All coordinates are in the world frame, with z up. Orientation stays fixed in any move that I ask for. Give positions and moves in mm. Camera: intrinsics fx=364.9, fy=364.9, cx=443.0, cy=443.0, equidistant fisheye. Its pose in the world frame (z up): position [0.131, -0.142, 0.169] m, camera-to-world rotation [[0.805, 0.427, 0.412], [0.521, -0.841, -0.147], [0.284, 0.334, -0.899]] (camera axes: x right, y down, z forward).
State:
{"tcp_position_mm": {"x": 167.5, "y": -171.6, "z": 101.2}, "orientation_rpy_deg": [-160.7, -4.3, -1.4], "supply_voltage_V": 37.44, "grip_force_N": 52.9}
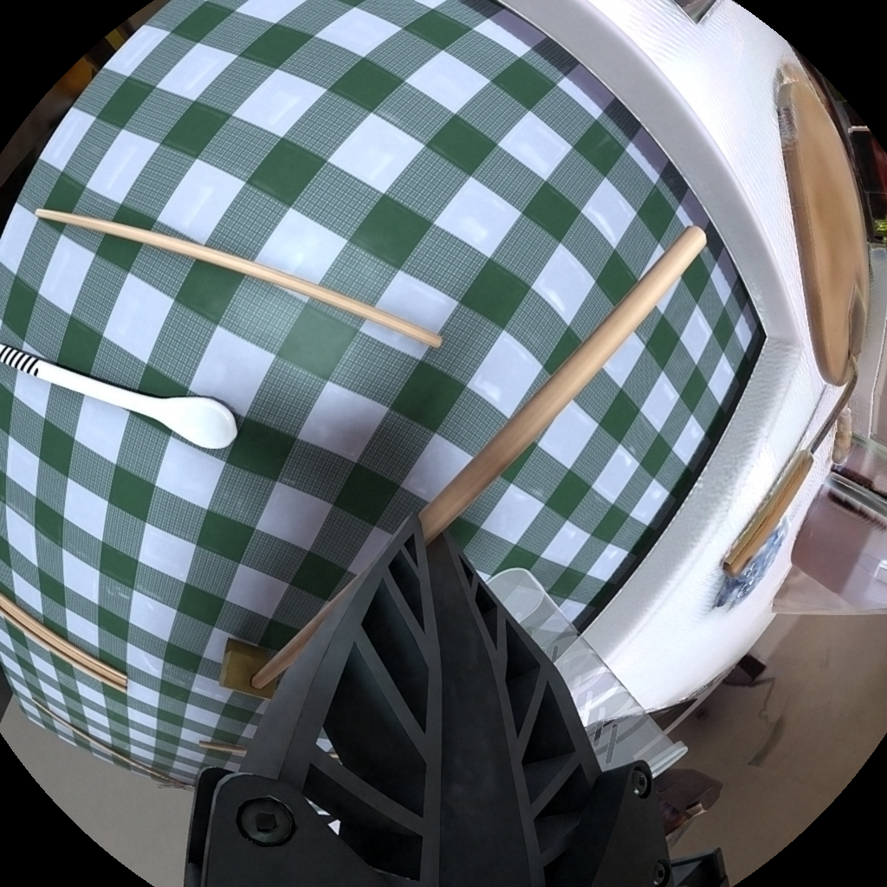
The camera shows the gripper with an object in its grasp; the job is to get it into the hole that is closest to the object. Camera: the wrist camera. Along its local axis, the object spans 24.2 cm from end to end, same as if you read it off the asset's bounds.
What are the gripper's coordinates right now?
{"x": 167.5, "y": -171.6, "z": 101.2}
